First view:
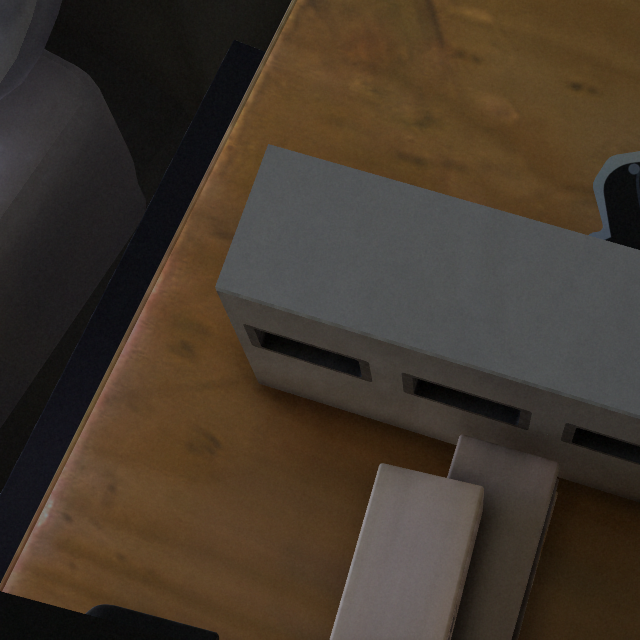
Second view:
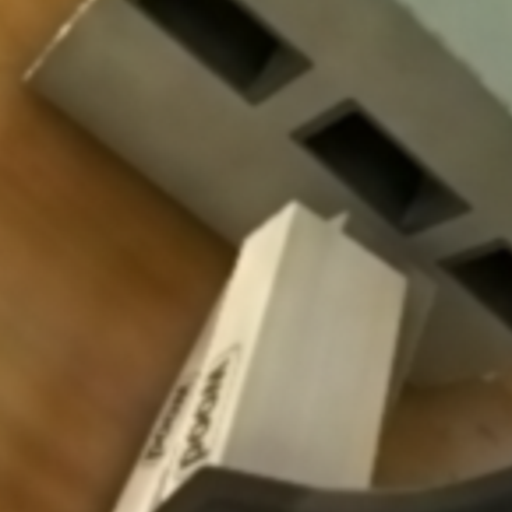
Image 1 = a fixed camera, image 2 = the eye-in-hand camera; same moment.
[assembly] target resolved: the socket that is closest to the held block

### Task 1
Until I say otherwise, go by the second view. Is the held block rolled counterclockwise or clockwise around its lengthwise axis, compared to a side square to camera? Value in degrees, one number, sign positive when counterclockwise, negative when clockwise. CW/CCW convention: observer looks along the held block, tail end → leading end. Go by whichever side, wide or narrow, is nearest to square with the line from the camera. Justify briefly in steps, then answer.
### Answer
Across its leading end, its midline runs from (268, 218) to (382, 295)
Square to the camera, that would run from (255, 239) to (398, 276)
So it's rolled about 29° clockwise
Answer: -29

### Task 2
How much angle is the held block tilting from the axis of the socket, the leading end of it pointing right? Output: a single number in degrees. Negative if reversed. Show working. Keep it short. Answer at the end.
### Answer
Leading end at (327, 258)
30 mm back along its center line: (289, 406)
If it were straight, that would be at (255, 409)
The difference has a component of 29.0 px right
At about 6.68 px/mm, that's 29.0 / 6.68 = 4.3 mm
Its tail end leans asin(4.3 / 30) = 8° that way, so its leading end points left
Answer: -8

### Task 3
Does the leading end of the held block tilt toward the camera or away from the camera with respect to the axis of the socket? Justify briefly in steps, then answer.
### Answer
If it were straight, the held block would be seen about 58° from end-on
It's seen about 49° from end-on
Its tail end leans 58 - 49 = 9° toward the camera, so its leading end points away from the camera
Answer: Away

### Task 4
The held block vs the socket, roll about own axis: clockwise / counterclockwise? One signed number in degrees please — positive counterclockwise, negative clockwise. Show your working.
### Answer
Across its leading end, its midline runs from (268, 218) to (382, 295)
Matched to the socket, that would run from (270, 216) to (379, 296)
So it's rolled about 3° counterclockwise
Answer: 3
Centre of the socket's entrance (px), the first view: (465, 401)
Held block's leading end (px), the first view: (432, 485)
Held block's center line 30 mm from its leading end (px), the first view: (399, 606)
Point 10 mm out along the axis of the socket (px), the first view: (453, 441)
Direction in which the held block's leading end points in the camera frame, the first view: [0.27, -0.85, 0.45]
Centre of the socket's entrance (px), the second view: (380, 171)
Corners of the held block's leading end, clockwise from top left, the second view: (244, 238), (295, 197), (410, 277), (355, 311)
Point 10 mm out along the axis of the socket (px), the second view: (360, 212)
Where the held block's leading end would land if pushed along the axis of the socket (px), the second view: (370, 168)
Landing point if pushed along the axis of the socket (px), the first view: (459, 400)

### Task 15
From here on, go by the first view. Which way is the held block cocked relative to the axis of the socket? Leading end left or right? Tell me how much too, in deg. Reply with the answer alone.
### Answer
Left, 3°

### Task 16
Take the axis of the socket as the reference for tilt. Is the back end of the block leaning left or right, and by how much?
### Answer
Right, 3°

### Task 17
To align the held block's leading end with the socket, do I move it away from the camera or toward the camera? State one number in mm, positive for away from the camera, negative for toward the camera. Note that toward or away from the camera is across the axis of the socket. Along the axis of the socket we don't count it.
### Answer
-1.1
